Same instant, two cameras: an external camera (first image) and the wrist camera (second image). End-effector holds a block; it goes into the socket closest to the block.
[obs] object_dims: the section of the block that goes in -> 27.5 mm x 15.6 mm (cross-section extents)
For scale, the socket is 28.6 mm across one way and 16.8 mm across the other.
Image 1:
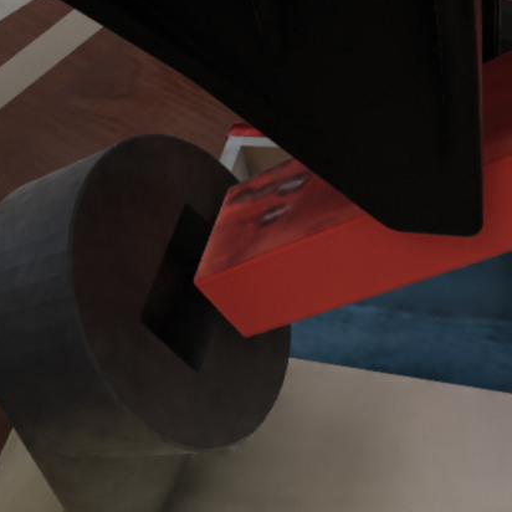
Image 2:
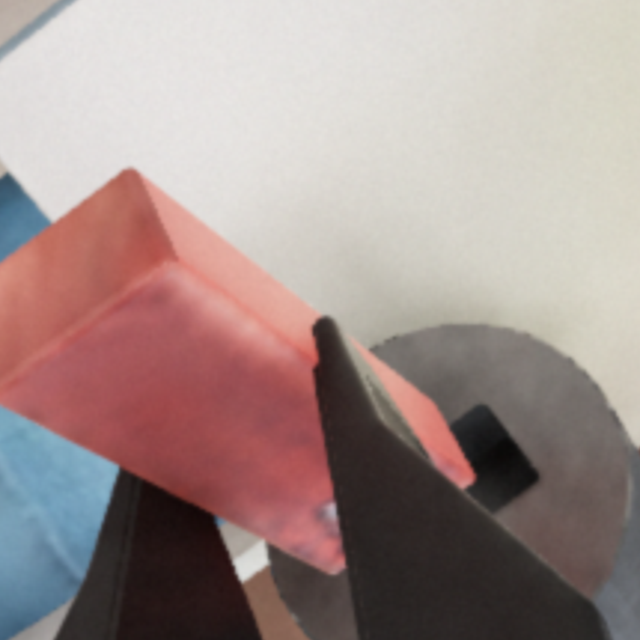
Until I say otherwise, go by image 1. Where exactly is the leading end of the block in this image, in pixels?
(234, 260)
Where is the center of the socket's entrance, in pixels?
(192, 284)
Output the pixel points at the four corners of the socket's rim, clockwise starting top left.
(185, 200), (239, 253), (198, 375), (138, 319)
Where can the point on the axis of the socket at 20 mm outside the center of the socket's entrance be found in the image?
(279, 263)
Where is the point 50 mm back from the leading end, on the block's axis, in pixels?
(495, 153)
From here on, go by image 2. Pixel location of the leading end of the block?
(384, 489)
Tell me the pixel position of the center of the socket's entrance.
(438, 492)
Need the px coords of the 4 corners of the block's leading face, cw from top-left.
(293, 496), (434, 399), (480, 481), (333, 580)
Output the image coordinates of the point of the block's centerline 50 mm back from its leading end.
(219, 384)
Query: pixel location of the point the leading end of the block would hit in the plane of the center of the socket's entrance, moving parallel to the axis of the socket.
(398, 504)
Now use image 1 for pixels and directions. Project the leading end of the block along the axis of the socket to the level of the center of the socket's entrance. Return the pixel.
(209, 266)
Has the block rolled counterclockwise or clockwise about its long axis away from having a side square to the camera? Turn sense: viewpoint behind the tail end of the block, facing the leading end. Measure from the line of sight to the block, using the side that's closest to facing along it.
Counterclockwise
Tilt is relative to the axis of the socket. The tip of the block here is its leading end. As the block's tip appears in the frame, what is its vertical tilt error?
Tip tilted down
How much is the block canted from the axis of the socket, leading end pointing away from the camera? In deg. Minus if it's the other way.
-3
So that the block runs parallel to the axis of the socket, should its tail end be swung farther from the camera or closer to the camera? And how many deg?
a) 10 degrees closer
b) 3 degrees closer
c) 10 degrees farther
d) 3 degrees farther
b
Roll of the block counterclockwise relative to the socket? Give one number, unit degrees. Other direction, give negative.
-6
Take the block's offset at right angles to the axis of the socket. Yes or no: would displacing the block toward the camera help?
Yes
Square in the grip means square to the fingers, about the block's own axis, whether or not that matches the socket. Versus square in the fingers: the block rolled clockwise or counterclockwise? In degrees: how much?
Counterclockwise, 6 degrees
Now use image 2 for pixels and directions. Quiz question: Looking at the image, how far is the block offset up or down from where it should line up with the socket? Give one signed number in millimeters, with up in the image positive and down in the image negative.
-0.7 mm
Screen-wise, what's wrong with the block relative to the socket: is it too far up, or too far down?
It's too far down on the screen.
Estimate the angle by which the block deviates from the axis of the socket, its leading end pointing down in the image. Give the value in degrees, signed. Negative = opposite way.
-5
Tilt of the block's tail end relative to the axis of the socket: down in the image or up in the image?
Down
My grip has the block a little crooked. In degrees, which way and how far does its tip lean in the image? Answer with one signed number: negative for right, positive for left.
-5°
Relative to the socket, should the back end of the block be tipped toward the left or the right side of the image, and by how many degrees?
Toward the right side, 5 degrees
